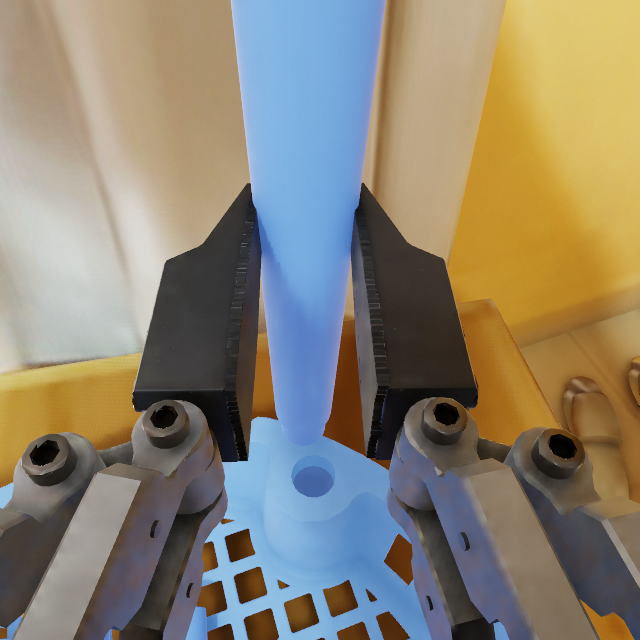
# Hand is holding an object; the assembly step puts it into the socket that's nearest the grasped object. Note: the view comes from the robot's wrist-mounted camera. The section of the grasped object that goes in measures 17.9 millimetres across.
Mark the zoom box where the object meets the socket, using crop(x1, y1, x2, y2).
crop(200, 320, 440, 560)
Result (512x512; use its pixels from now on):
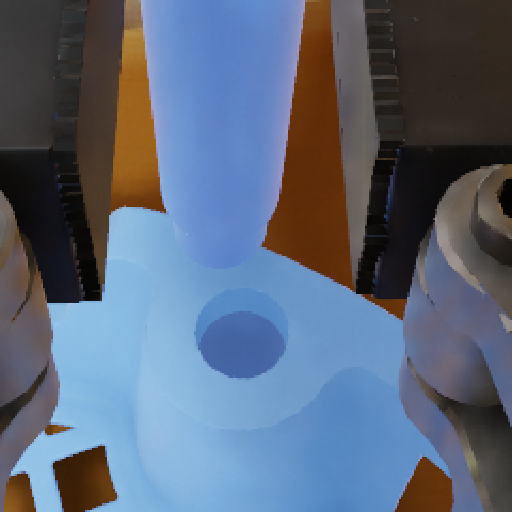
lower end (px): [220, 224]
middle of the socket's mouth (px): [242, 331]
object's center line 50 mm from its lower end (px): [221, 115]
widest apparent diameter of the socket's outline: 93 px
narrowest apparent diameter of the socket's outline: 89 px
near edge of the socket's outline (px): [243, 378]
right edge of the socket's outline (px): [288, 330]
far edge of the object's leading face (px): [219, 181]
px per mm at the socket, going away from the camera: 4.8
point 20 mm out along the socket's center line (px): [241, 290]
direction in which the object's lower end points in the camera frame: [-0.03, 0.51, 0.86]
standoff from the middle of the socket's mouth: 21.5 mm
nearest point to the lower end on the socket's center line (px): [241, 286]
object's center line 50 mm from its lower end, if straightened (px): [214, 79]

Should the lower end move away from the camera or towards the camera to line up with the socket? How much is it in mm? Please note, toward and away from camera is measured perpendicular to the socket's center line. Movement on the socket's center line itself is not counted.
towards, 12.9 mm

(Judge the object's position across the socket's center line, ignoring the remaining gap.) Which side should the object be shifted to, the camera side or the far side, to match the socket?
The camera side, 12.9 mm.

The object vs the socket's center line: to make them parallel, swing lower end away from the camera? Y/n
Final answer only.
no

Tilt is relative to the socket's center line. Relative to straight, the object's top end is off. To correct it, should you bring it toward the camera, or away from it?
away
